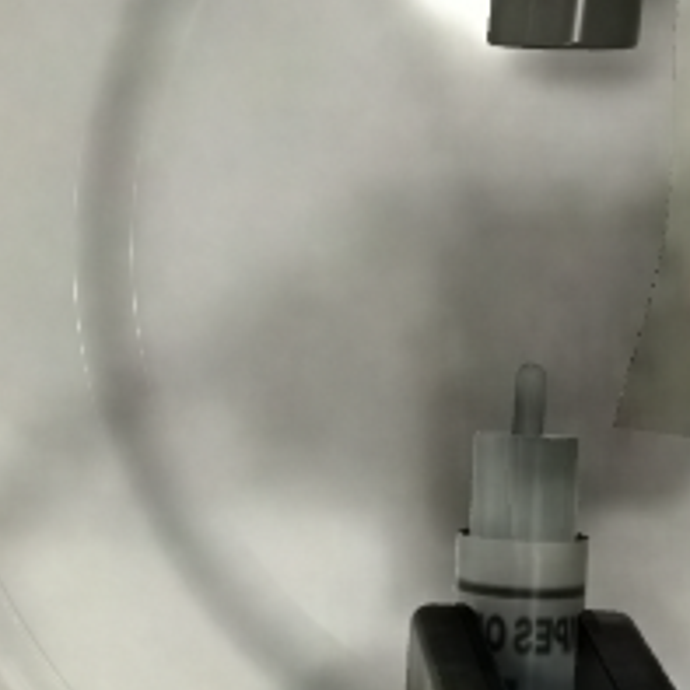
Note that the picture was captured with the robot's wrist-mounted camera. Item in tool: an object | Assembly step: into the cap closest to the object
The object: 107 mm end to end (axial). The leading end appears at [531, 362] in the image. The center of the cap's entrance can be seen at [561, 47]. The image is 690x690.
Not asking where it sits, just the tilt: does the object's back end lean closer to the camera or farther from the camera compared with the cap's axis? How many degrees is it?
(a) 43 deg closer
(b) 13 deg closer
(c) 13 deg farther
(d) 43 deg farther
b

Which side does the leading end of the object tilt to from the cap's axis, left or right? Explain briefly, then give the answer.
Leading end at [531, 362]
30 mm back along its center line: [516, 637]
If it were straight, that would be at [507, 620]
The difference has a component of 10.9 px right
At about 9.15 px/mm, that's 10.9 / 9.15 = 1.2 mm
Its back end leans asin(1.2 / 30) = 2° that way, so its leading end points left
Answer: Left
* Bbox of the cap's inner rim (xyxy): [501, 44, 622, 49]
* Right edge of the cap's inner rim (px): [623, 48]
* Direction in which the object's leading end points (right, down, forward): [0.02, -0.99, -0.13]
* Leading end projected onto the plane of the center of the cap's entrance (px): [561, 47]
